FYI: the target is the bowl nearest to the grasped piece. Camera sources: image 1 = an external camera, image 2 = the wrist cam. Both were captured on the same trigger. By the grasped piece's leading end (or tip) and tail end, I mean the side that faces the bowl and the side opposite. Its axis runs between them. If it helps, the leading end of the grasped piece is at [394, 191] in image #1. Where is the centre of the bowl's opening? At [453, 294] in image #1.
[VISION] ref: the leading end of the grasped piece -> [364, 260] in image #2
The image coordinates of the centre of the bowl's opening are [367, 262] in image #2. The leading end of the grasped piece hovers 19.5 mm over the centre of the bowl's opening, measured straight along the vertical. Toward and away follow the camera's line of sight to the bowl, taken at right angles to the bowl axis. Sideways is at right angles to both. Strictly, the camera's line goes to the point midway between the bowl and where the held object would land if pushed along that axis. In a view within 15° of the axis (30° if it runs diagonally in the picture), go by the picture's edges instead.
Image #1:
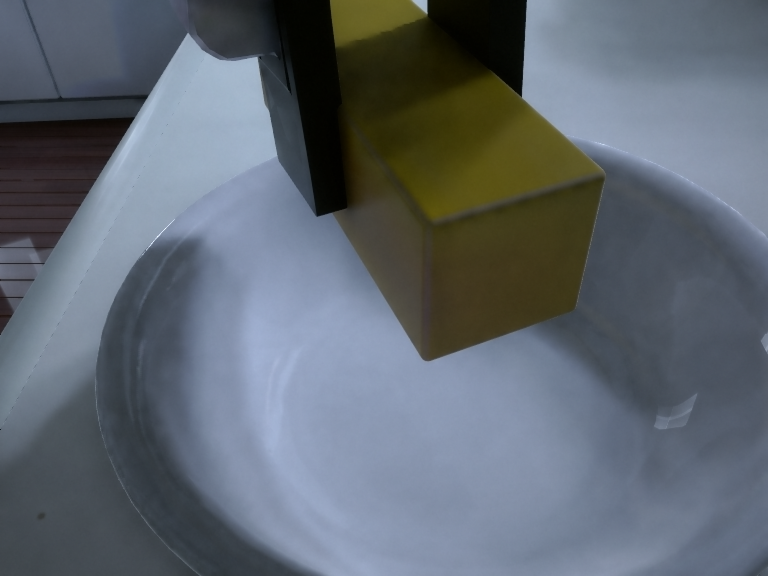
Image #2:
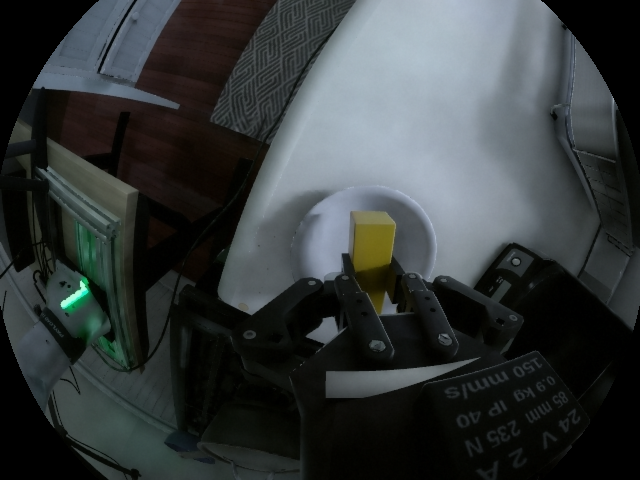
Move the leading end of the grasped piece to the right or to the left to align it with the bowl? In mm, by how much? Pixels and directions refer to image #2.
2.0 mm right

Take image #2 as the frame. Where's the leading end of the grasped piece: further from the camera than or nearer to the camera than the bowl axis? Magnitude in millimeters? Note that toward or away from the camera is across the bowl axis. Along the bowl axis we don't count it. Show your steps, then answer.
Image #2: leading end at [364, 260], bowl at [367, 262]
Image #1: leading end at [394, 191], bowl at [453, 294]
Let g be the gap along the axis, d the offset away from image #2's camera, and s the offset to the right in image #2
s ≈ -2.0 mm
In image #2 it looks -2.4 mm out along the axis: 0.48 g + 0.88 d + 0.01 s = -2.4
In image #1 it looks 18.9 mm out along the axis: 0.74 g - 0.42 d + 0.53 s = 18.9
Solving: g = 19.4 mm, d = -13.3 mm
So: 13.3 mm nearer

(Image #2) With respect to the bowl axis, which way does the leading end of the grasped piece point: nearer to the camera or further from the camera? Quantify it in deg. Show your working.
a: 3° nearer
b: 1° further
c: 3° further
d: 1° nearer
Leading end at [364, 260]
20 mm back along its center line: [368, 274]
If it were straight, that would be at [368, 273]
The difference has a component of 1.1 px further from the camera
At about 1.19 px/mm, that's 1.1 / 1.19 = 0.9 mm
Its tail end leans asin(0.9 / 20) = 3° that way, so its leading end points nearer to the camera
So: a

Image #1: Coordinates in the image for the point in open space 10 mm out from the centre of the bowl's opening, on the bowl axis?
[455, 254]

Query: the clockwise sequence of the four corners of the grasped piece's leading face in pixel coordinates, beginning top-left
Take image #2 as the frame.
[350, 210], [385, 211], [374, 300], [344, 301]

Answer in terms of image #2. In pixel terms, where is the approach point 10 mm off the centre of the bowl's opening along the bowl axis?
[369, 267]

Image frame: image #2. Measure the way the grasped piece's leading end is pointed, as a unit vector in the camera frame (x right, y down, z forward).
[0.01, -0.40, 0.92]

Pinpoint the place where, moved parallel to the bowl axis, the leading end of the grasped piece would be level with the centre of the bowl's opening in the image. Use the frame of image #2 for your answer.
[360, 250]

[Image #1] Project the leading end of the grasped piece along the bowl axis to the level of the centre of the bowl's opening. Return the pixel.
[397, 270]

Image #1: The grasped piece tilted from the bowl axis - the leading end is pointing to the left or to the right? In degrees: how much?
2° left

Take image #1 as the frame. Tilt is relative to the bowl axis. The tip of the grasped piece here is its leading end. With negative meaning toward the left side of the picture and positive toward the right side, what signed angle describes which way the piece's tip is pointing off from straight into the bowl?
-2°

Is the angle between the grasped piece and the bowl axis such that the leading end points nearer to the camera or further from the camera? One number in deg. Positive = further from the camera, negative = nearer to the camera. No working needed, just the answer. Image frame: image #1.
2

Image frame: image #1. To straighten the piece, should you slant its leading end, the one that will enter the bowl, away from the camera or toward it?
toward
